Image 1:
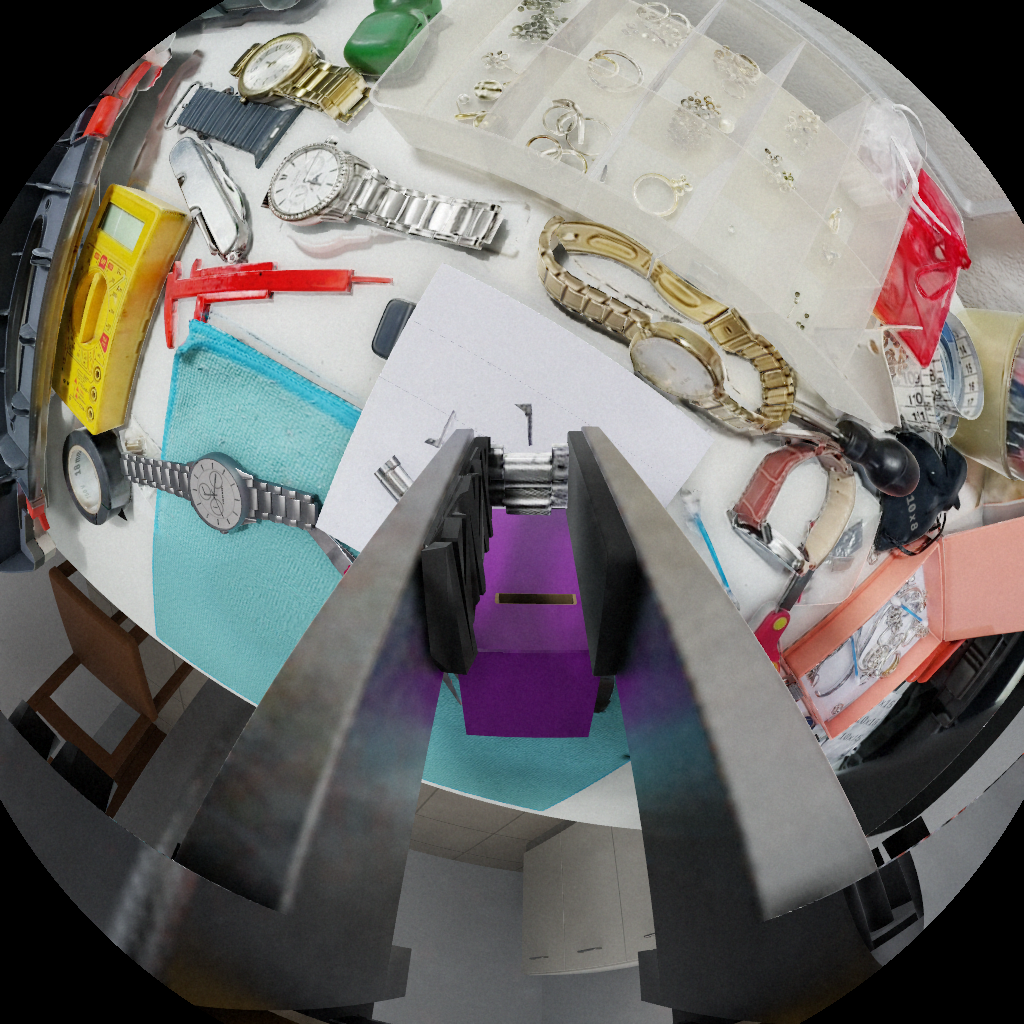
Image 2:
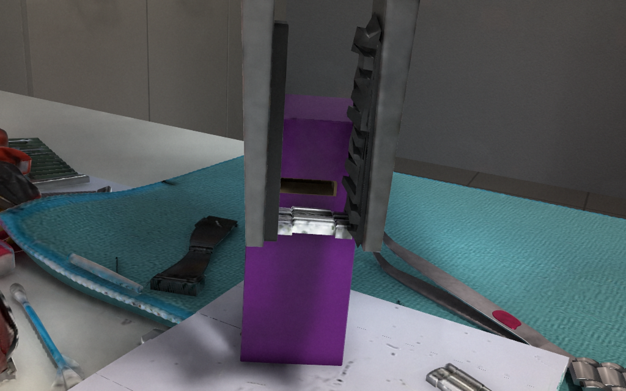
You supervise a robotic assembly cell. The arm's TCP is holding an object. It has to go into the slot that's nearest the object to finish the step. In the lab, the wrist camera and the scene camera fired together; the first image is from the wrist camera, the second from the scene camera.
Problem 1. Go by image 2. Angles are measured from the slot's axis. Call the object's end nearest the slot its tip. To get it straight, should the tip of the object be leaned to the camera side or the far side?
Lean it 6° to the camera side.
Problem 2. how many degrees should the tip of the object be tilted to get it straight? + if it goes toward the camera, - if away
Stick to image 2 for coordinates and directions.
+6°
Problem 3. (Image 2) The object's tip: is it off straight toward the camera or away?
Away, by 6°.
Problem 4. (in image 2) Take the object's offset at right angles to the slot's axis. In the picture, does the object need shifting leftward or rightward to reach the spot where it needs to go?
It needs shifting leftward.
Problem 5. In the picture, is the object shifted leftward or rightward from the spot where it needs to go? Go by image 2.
It's shifted rightward.
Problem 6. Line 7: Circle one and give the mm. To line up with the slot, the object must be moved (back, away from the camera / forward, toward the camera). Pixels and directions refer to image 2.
Back, away from the camera, 1.7 mm
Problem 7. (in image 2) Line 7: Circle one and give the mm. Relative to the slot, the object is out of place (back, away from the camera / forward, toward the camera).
Forward, toward the camera, 1.7 mm
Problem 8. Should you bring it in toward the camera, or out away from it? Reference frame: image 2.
Out away from it
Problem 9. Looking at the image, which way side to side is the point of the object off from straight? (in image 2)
Left
